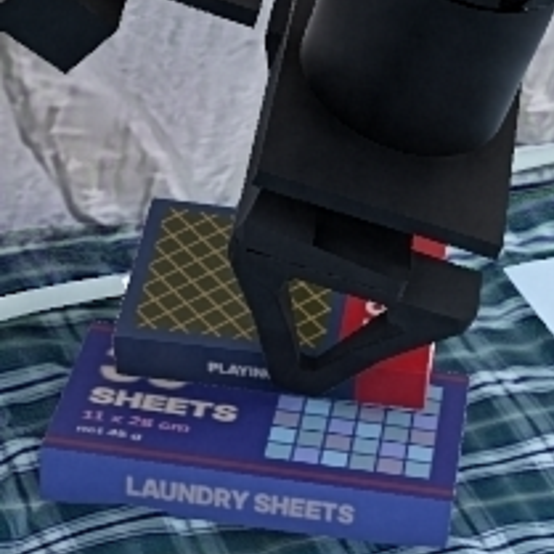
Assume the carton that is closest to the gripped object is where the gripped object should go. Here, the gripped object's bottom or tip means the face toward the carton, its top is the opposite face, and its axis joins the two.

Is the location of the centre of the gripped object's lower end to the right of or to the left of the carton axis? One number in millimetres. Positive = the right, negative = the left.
3.4

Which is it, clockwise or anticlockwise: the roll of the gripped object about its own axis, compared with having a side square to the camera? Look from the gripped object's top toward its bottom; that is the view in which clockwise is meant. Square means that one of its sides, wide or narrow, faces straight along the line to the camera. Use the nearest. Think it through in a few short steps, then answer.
Across its bottom, its midline runs from x=134, y=304 to x=434, y=341
Square to the camera, that would run from x=131, y=320 to x=435, y=326
So it's rolled about 8° clockwise
Answer: clockwise

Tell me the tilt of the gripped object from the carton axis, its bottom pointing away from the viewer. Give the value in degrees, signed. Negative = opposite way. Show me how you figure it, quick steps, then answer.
Bottom at x=286, y=323
10 mm back along its center line: x=286, y=300
If it were straight, that would be at x=288, y=295
The difference has a component of 4.2 px toward the viewer
At about 1.8 px/mm, that's 4.2 / 1.8 = 2.3 mm
Its top leans asin(2.3 / 10) = 13° that way, so its bottom points away from the viewer
Answer: 13

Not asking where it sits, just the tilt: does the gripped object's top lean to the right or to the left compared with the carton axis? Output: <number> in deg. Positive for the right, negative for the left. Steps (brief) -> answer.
Bottom at x=286, y=323
10 mm back along its center line: x=286, y=300
If it were straight, that would be at x=288, y=295
The difference has a component of 1.8 px to the left
At about 3.4 px/mm, that's 1.8 / 3.4 = 0.5 mm
Its top leans asin(0.5 / 10) = 3° that way, so its bottom points to the right
Answer: -3

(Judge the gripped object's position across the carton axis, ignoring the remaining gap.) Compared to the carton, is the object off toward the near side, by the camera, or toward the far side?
Toward the far side, 32.2 mm.

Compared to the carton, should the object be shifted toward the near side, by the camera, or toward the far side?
Toward the near side, 32.2 mm.
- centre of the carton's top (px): x=267, y=407
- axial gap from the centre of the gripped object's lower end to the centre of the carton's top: 9.3 mm
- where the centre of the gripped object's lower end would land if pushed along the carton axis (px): x=284, y=347
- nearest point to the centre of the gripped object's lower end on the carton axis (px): x=269, y=382
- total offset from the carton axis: 32.4 mm
